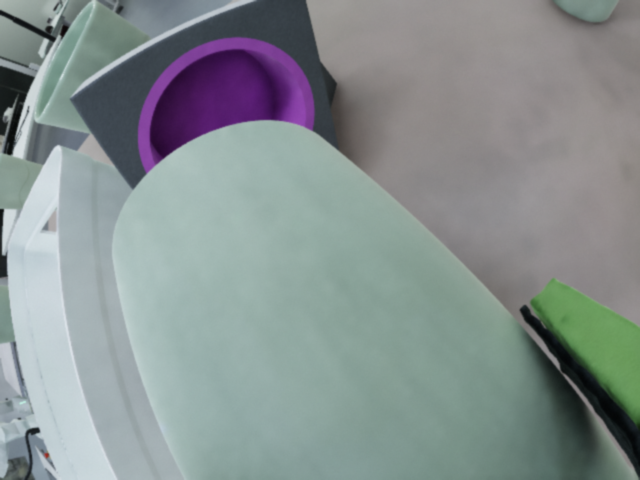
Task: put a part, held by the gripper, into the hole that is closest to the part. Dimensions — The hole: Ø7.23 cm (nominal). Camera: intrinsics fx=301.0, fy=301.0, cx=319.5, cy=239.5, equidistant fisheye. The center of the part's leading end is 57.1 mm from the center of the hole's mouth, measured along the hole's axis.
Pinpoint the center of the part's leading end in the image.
[232, 225]

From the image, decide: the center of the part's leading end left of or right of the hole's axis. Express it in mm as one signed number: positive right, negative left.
-20

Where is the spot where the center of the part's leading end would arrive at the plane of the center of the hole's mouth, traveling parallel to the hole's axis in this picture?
[189, 149]

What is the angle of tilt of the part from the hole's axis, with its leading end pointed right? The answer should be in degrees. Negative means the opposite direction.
-3

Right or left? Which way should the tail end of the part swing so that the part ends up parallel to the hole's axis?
left

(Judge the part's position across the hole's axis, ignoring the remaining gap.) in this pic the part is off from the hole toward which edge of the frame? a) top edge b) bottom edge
b

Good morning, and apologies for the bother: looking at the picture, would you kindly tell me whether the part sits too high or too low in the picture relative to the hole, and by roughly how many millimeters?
Too low, by 1 mm

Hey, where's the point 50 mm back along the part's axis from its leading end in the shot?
[339, 390]

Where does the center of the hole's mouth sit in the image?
[233, 132]

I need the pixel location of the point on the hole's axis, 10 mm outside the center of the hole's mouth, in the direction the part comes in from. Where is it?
[241, 139]

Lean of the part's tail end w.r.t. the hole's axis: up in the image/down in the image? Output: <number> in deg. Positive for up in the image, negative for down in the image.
-14
